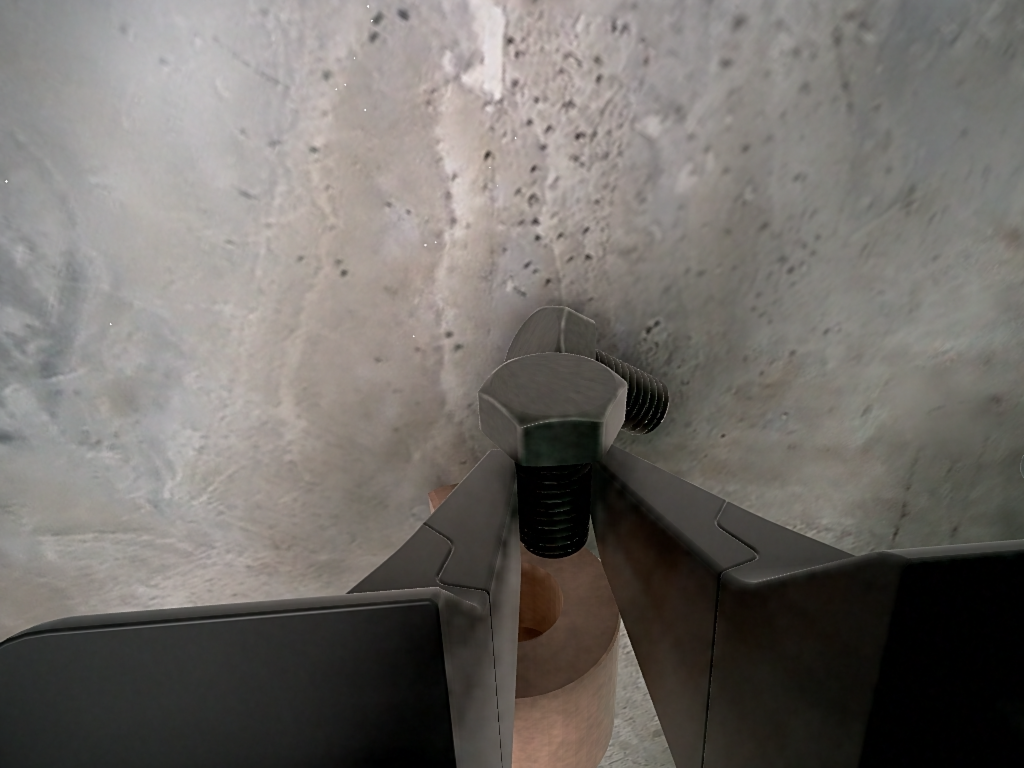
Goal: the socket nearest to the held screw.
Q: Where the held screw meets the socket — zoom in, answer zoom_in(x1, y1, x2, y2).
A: zoom_in(330, 318, 780, 768)
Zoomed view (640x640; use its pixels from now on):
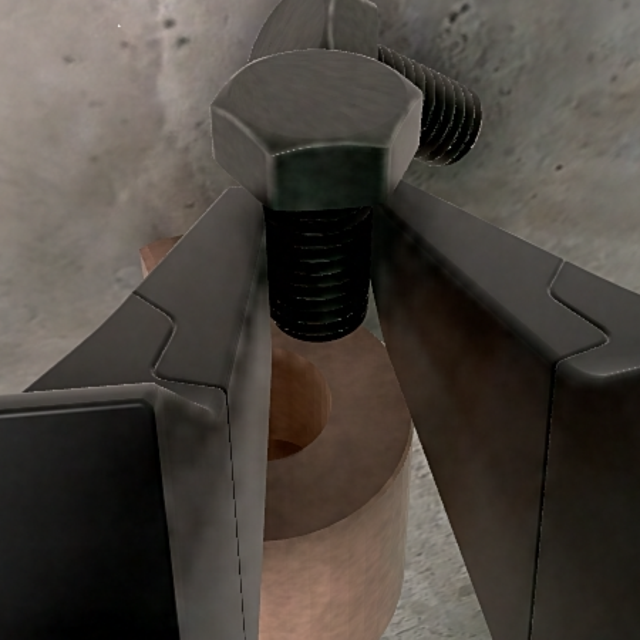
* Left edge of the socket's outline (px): (191, 402)
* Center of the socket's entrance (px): (261, 400)
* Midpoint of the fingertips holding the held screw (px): (300, 221)
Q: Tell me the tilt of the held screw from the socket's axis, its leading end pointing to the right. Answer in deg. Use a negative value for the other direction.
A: -1
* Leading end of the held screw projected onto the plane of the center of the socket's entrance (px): (319, 381)
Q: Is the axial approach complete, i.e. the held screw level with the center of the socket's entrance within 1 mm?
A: No
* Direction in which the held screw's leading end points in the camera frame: [0.03, 0.86, 0.50]
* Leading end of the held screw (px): (318, 309)
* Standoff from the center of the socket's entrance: 13.8 mm
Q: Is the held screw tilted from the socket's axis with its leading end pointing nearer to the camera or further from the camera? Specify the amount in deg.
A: 1° further
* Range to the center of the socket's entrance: 12.4 cm
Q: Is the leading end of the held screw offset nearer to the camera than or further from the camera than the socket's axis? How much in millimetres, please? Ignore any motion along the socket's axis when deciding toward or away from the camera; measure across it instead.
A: 3.0 mm further
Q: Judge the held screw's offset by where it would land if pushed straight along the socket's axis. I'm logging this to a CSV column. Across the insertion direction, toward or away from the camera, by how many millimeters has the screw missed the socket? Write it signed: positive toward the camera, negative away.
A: -3.0
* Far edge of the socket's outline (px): (261, 347)
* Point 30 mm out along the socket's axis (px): (250, 229)
